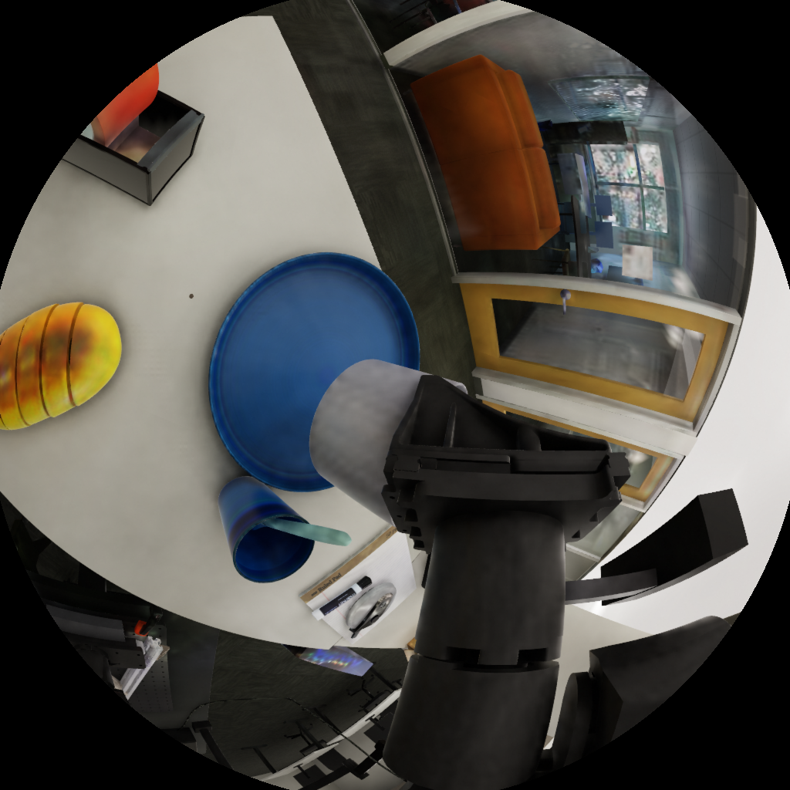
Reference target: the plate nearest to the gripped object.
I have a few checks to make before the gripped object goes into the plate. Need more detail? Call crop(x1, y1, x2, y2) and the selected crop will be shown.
crop(50, 200, 510, 660)
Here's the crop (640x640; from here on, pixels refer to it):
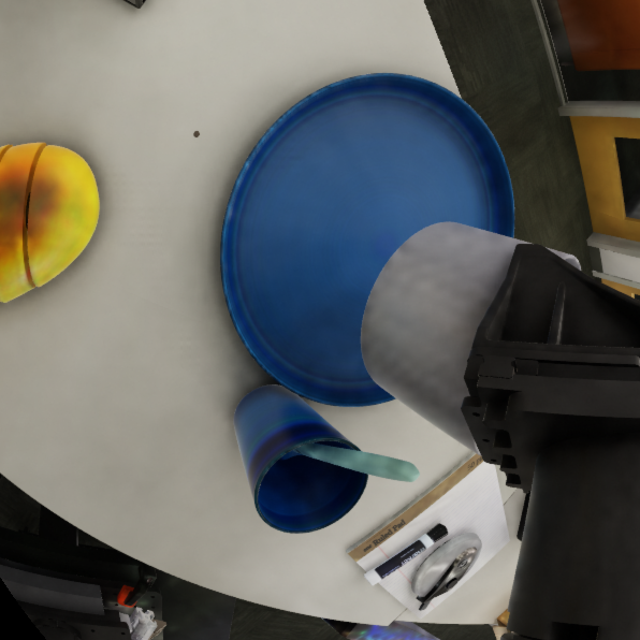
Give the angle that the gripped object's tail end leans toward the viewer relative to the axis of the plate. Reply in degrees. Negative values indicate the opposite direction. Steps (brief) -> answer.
Leading end at [423, 306]
30 mm back along its center line: [461, 325]
If it were straight, that would be at [454, 322]
The difference has a component of 8.7 px away from the viewer
At about 1.14 px/mm, that's 8.7 / 1.14 = 7.6 mm
Its tail end leans asin(7.6 / 30) = 15° that way, so its leading end points toward the viewer
Answer: -15
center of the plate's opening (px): [398, 250]
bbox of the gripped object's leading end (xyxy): [359, 223, 472, 382]
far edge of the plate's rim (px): [496, 297]
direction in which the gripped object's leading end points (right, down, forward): [-0.83, -0.32, 0.46]
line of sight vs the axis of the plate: 36 degrees
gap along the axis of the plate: 38.3 mm
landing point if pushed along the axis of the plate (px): [391, 290]
